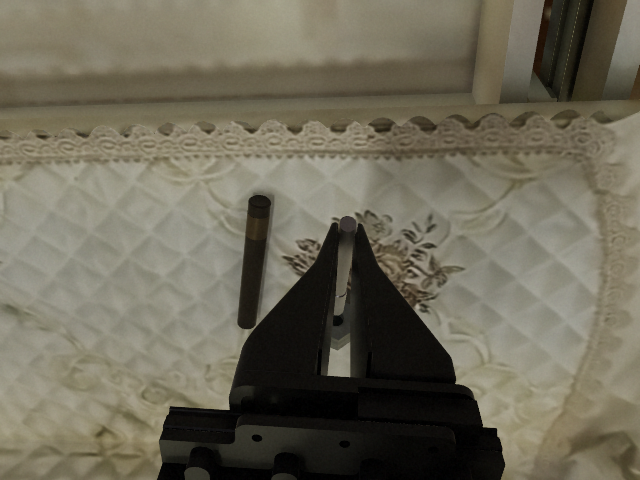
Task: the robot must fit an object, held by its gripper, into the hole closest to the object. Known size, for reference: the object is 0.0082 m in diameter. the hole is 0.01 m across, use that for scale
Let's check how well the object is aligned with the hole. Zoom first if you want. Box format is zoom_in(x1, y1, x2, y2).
zoom_in(290, 260, 390, 360)
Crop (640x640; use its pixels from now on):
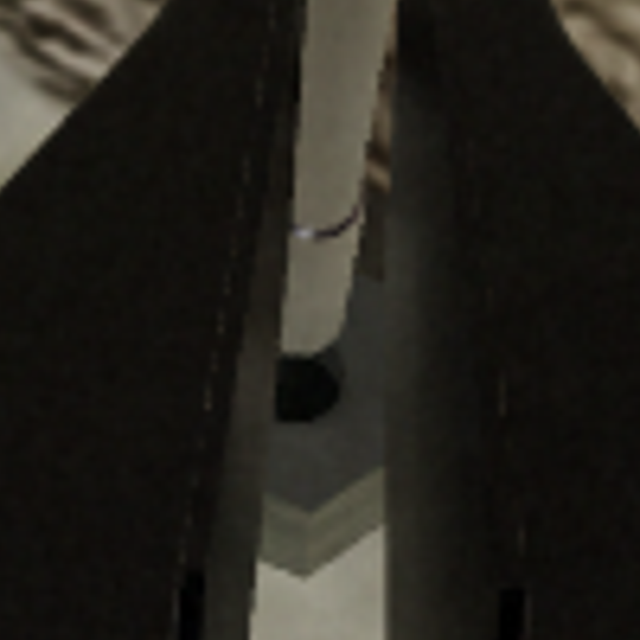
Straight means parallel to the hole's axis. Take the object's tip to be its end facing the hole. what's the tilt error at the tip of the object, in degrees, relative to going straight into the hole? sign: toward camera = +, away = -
-5°
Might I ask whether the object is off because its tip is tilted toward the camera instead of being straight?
No
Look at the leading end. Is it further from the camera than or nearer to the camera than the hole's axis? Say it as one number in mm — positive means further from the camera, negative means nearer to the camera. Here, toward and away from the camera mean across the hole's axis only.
+0.4
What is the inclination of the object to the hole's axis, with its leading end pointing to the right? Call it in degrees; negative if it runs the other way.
-1
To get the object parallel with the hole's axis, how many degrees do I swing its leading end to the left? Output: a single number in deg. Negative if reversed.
-1
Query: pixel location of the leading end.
(300, 311)
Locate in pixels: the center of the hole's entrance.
(294, 374)
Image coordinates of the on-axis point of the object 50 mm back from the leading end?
(316, 189)
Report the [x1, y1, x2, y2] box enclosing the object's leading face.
[257, 268, 344, 354]
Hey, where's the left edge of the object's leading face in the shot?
(257, 308)
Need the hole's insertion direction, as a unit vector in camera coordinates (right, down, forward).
[0.01, 0.39, 0.92]
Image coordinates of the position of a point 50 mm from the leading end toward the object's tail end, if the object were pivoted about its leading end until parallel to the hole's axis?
(310, 142)
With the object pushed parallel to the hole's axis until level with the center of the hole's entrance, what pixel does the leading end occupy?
(297, 370)
